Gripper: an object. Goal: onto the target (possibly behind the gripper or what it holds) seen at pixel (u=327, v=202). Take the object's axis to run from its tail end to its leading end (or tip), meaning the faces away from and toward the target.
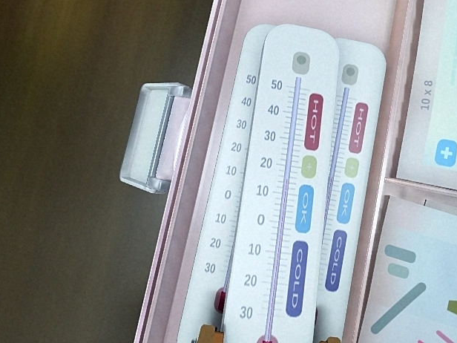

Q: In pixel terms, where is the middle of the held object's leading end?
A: (279, 209)

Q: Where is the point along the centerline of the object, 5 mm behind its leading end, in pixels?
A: (281, 209)

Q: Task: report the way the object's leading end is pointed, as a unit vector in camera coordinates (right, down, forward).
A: [-0.14, 0.20, 0.97]

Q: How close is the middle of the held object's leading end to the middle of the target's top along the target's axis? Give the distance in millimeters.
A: Can't tell exactly when looking along the axis: roughly 0 to 17 mm. A look from the side would help.

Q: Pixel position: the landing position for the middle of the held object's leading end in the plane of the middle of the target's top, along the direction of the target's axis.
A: (278, 205)

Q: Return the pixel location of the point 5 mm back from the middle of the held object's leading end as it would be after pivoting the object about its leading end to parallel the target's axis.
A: (280, 210)

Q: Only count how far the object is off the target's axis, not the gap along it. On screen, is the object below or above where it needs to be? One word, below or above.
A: below

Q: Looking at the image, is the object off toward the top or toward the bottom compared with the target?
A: It's off toward the bottom of the image.

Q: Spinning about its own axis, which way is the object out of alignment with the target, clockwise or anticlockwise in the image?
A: It's out anticlockwise.

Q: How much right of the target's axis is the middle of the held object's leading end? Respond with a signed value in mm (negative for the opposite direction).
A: -20.6

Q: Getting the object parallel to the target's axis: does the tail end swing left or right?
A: Left

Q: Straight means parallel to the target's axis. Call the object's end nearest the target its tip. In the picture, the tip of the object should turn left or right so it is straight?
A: right

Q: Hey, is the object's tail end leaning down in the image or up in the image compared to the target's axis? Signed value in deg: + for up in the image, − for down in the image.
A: 5

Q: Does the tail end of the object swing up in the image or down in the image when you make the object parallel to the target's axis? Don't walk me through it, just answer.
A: Down
